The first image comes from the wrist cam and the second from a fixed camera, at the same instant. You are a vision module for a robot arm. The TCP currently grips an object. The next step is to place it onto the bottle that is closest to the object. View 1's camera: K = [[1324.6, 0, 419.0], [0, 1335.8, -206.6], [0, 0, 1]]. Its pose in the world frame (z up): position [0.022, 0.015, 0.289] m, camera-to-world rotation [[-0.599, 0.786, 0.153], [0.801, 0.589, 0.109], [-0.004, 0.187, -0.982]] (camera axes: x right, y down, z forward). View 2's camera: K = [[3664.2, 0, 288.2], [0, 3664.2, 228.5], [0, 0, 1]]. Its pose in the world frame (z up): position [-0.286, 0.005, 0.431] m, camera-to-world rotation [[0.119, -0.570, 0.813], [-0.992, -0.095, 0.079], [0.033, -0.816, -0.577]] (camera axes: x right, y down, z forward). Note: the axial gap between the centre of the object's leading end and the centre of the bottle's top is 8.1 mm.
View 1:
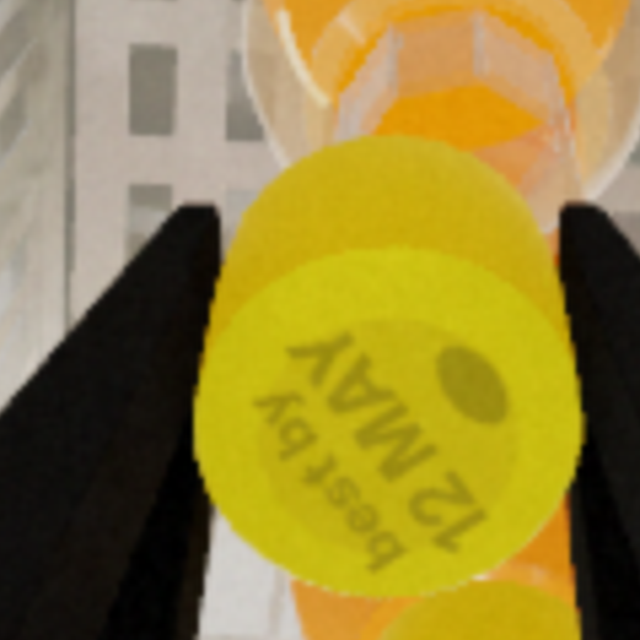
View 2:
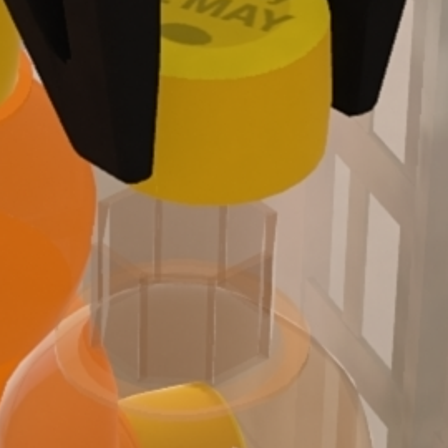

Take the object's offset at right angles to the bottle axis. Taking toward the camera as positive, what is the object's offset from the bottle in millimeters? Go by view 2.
-7.2 mm
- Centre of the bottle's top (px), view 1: [459, 189]
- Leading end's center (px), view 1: [388, 289]
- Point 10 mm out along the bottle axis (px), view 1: [462, 248]
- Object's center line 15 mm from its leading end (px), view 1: [388, 403]
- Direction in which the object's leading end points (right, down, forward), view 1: [-0.02, -0.18, 0.98]
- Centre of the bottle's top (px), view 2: [184, 228]
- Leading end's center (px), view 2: [211, 138]
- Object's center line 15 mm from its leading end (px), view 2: [211, 32]
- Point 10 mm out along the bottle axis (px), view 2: [186, 158]
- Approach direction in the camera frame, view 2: [-0.03, 0.82, 0.58]
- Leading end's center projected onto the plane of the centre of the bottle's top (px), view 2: [209, 194]
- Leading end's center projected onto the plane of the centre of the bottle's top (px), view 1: [391, 239]

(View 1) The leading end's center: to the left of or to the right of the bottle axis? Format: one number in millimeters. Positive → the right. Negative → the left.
-6.1

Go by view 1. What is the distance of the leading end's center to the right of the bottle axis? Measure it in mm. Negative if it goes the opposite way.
-6.1

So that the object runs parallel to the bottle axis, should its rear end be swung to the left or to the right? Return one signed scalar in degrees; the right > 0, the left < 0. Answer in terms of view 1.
-1.5

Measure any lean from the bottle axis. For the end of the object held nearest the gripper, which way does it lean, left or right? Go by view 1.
right
